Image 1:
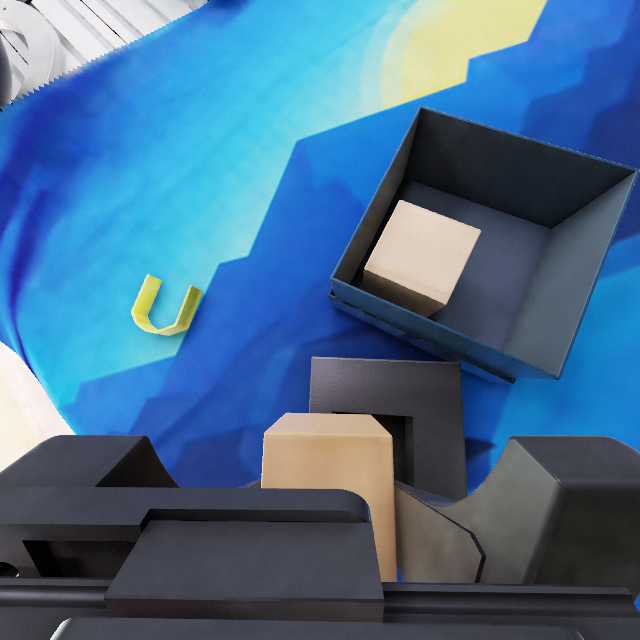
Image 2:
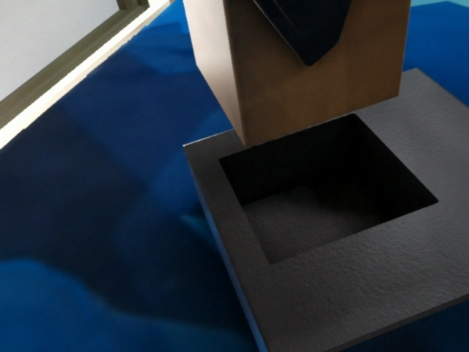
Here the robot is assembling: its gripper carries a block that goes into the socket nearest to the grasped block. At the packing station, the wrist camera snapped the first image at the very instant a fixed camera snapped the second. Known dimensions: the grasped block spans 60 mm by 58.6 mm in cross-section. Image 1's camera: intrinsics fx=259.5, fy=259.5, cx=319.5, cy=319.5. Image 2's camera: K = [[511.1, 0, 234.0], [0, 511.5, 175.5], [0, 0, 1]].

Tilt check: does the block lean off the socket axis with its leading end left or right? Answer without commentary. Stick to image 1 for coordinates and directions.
Left
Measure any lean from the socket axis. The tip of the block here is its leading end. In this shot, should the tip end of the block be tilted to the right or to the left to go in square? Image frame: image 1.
It should be tilted to the right.
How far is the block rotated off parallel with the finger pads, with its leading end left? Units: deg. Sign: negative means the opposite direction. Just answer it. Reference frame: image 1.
-1
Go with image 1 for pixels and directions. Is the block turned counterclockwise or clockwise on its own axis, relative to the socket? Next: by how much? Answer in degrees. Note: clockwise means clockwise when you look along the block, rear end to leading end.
Counterclockwise, 2°
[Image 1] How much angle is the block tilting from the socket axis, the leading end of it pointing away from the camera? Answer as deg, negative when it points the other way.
1
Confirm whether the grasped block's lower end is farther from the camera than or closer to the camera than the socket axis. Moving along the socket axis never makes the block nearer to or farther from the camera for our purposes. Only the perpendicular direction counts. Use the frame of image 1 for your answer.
Closer
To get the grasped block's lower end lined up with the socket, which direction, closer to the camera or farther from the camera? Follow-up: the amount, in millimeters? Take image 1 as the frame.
Farther, 4 mm
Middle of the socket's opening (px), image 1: (371, 458)
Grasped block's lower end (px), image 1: (327, 461)
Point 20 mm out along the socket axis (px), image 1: (373, 468)
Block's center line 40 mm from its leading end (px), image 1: (327, 487)
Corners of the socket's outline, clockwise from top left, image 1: (331, 411), (413, 416), (415, 510), (328, 500)
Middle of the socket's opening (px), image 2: (318, 178)
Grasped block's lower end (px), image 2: (290, 79)
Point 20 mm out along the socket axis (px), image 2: (314, 136)
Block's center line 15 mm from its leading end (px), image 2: (288, 46)
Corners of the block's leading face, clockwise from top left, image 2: (196, 65), (325, 25), (400, 96), (245, 149)
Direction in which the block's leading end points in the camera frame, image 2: [0.12, 0.69, 0.71]
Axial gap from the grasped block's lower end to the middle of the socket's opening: 26 mm
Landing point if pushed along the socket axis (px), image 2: (296, 133)
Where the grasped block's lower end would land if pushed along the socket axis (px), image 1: (330, 449)
